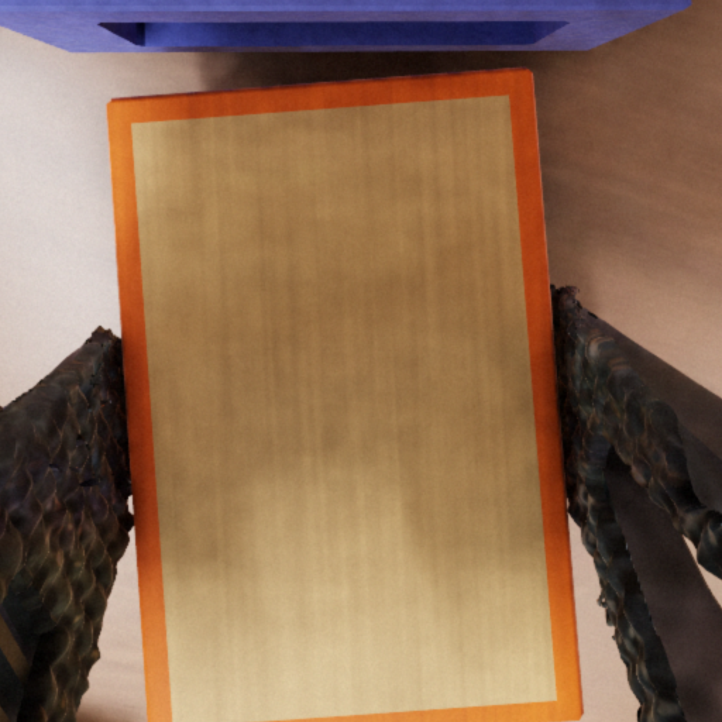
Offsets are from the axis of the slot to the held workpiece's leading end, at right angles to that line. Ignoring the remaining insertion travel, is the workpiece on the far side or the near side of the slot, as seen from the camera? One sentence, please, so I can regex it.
It is on the far side.
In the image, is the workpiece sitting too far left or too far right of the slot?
Left
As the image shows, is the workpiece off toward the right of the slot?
No
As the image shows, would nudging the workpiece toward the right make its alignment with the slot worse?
No
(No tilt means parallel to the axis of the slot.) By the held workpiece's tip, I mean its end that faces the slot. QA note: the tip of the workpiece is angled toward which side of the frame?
Left
